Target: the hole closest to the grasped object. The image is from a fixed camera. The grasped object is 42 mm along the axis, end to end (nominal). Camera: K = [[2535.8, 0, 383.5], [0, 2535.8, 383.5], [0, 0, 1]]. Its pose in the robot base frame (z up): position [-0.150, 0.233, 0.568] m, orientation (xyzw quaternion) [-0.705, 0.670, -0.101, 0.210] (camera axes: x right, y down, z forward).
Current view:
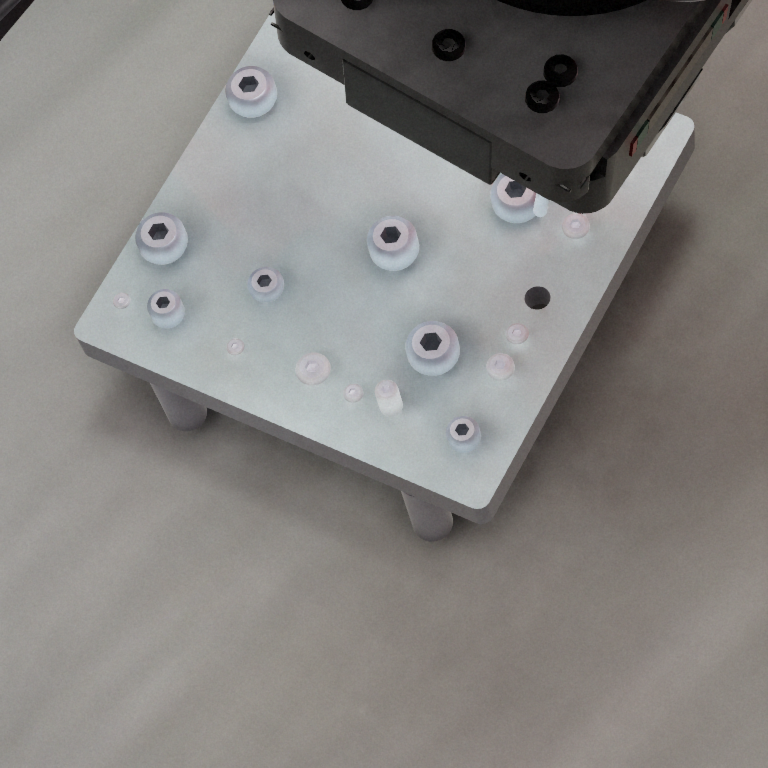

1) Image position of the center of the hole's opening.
[537, 297]
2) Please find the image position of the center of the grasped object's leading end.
[539, 211]
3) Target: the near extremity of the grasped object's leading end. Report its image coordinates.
[541, 218]
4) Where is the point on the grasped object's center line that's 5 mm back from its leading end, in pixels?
[541, 203]
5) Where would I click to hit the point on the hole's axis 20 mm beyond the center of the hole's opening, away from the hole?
[530, 257]
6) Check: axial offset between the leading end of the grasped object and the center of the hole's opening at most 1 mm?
no
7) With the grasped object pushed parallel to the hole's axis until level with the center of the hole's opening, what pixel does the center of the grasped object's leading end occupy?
[548, 259]
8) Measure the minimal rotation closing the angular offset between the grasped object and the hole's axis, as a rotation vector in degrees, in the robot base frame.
[-10, 6, 0]
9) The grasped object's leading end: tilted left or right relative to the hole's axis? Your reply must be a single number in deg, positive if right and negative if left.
-8
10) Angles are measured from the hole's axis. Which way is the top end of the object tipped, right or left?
It's tipped right.
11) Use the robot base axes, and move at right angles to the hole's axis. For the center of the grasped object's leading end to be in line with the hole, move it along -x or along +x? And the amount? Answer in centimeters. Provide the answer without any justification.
-x, 1.04 cm
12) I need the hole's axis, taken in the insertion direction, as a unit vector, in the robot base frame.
[0.00, 0.00, -1.00]
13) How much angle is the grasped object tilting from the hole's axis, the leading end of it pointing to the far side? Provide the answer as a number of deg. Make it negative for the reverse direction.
8
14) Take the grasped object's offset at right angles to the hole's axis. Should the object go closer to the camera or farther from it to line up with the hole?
Closer
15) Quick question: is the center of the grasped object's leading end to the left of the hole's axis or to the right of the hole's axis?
right
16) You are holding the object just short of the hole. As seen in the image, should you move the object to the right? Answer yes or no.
No
